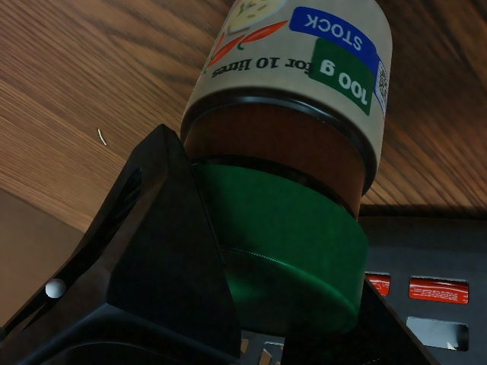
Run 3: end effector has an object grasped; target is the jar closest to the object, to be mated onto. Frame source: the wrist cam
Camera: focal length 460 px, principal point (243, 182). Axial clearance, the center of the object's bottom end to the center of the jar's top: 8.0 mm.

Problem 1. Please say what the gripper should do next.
Shift the object 2.7 mm away from the viewer. Then push it straight on.
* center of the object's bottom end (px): (251, 231)
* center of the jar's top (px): (259, 213)
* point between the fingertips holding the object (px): (250, 206)
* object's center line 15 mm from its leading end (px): (238, 278)
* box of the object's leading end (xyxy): [143, 164, 368, 279]
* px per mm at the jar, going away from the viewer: 1.5
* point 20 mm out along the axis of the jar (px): (243, 272)
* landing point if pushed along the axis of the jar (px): (258, 208)
